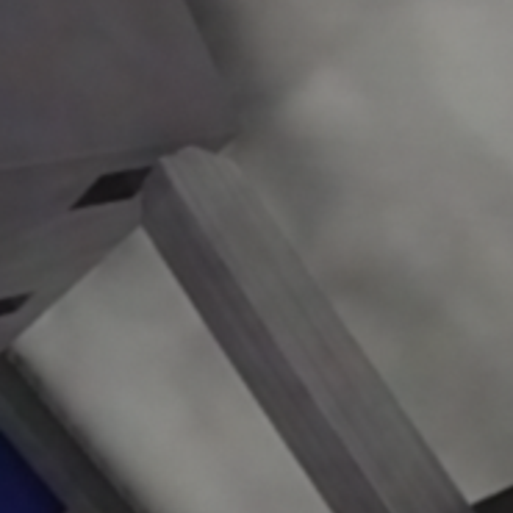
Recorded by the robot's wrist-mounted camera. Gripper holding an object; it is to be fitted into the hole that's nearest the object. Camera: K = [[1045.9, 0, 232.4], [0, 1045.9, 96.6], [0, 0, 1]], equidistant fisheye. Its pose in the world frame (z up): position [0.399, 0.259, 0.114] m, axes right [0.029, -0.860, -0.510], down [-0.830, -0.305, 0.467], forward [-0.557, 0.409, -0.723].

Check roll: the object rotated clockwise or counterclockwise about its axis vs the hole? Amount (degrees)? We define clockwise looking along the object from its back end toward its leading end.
4° counterclockwise

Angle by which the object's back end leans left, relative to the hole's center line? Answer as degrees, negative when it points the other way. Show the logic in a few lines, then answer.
Leading end at x=167, y=163
30 mm back along its center line: x=321, y=393
If it were straight, that would be at x=278, y=416
The difference has a component of 49.0 px right
At about 9.62 px/mm, that's 49.0 / 9.62 = 5.1 mm
Its back end leans asin(5.1 / 30) = 10° that way, so its leading end points left
Answer: -10

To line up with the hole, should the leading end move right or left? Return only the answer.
left

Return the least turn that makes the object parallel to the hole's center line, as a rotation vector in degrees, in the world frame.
[-8, 4, -4]

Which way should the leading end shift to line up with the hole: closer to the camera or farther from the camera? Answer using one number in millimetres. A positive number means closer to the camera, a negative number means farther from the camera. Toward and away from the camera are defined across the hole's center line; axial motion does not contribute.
-10.5

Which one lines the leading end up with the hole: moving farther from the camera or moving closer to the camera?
farther

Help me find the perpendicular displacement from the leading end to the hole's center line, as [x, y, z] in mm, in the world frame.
[-10.2, 6.5, -1.0]

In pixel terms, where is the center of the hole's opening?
x=117, y=187

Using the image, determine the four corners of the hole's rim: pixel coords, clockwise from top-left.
x=101, y=174, x=169, y=162, x=132, y=198, x=67, y=210

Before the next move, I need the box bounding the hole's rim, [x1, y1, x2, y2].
[67, 162, 169, 210]

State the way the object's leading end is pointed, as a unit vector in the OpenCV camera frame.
[-0.55, -0.79, 0.28]

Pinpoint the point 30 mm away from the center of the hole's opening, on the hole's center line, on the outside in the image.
x=216, y=419

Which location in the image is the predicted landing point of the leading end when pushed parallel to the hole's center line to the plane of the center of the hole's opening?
x=157, y=140

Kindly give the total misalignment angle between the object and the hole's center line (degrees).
10
